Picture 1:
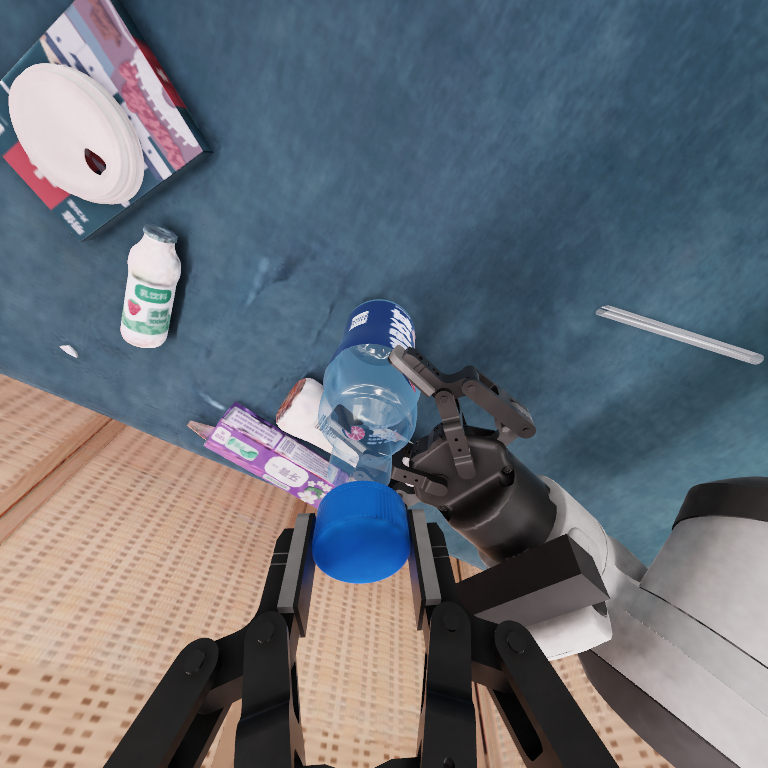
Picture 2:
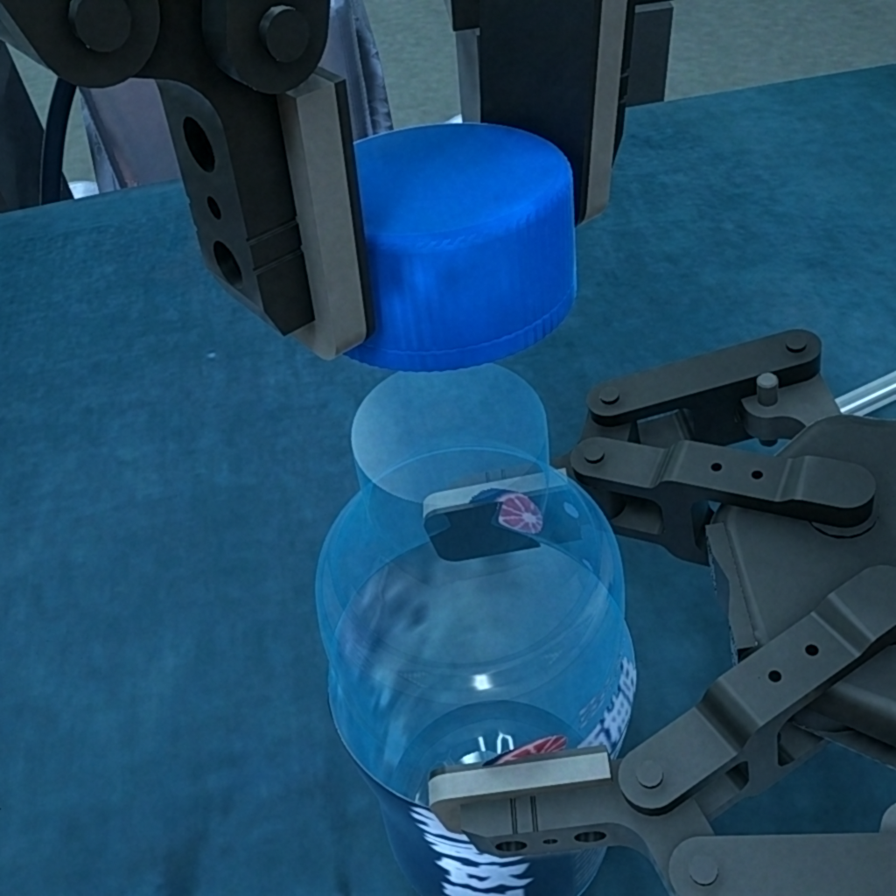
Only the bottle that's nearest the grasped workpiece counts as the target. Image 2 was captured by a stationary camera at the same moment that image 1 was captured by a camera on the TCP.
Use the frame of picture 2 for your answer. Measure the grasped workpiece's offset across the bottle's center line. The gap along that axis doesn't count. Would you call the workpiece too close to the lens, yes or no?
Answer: No

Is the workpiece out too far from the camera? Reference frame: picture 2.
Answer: Yes

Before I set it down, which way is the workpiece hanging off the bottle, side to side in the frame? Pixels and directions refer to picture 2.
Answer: Right

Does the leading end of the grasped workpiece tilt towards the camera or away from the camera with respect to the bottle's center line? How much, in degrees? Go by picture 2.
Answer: Towards, 10 deg

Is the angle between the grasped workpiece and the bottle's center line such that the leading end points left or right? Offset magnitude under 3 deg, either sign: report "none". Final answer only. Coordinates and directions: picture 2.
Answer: none
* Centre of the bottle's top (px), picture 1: (358, 475)
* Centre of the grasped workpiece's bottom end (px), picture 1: (362, 514)
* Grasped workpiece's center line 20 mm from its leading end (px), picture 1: (361, 553)
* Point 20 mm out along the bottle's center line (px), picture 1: (354, 509)
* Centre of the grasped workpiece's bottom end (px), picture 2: (444, 297)
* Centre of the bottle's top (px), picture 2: (448, 425)
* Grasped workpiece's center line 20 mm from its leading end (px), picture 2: (428, 174)
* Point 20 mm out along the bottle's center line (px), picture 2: (438, 340)
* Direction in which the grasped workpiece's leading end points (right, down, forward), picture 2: [0.11, 0.77, 0.63]
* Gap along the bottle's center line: 24 mm
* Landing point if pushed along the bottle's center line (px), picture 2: (455, 404)
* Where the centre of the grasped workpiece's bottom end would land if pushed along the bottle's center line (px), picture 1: (366, 472)

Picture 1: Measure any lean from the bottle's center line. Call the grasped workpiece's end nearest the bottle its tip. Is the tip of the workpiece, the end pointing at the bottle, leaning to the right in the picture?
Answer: No

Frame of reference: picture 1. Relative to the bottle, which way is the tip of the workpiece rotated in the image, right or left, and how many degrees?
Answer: Left, 4 degrees
